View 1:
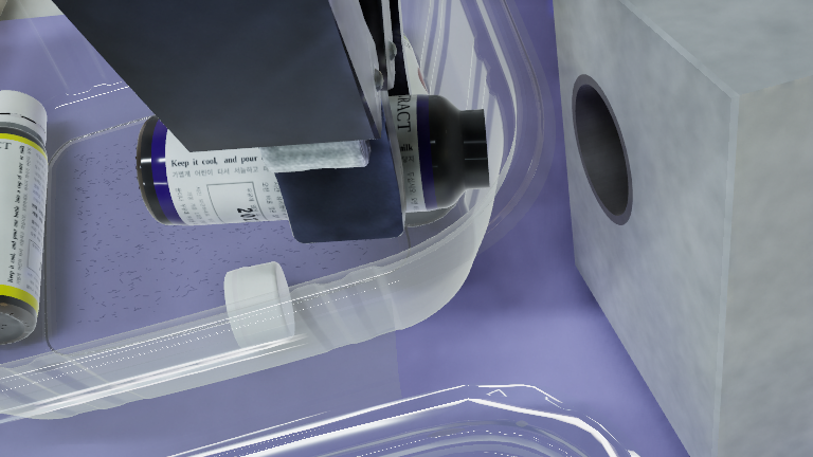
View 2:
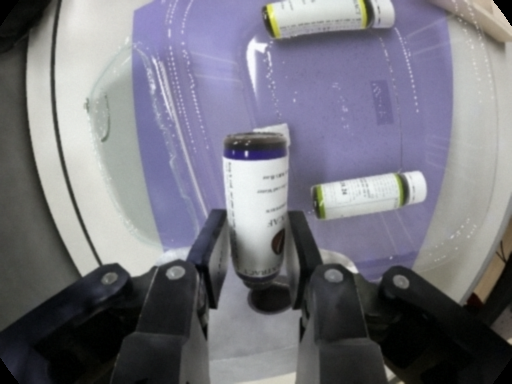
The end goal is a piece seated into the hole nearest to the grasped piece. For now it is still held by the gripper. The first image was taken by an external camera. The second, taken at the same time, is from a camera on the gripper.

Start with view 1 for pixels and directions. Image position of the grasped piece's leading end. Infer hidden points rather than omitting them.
(487, 148)
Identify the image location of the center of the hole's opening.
(600, 150)
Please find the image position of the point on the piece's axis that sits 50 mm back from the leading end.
(245, 165)
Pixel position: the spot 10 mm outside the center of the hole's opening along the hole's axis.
(556, 162)
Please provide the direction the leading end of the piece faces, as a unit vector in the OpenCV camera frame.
[0.99, -0.06, -0.08]
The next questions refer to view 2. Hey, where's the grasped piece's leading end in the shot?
(258, 278)
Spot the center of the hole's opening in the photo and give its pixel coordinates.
(273, 293)
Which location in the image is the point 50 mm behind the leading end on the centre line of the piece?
(255, 185)
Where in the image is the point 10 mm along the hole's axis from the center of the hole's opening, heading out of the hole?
(270, 282)
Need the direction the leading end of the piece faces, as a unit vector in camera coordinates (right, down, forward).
[0.02, 0.92, 0.39]
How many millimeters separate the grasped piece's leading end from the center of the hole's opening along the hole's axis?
25.3 mm
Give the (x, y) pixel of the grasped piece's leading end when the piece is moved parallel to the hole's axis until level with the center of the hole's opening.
(269, 308)
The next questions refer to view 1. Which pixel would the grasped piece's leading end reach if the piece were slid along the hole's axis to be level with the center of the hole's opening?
(606, 115)
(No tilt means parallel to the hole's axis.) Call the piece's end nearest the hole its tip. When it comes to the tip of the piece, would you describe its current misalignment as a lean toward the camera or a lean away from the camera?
Toward
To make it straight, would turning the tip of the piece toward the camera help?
No
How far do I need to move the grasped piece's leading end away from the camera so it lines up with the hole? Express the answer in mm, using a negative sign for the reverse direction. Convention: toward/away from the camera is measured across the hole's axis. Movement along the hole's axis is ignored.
9.9
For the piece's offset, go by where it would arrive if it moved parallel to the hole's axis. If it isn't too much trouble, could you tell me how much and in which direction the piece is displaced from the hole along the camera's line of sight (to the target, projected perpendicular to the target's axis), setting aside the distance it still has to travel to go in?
9.9 mm toward the camera
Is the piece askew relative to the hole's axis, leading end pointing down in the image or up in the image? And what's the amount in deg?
Down, 12 deg
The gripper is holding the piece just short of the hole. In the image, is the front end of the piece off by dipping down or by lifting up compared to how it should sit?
down
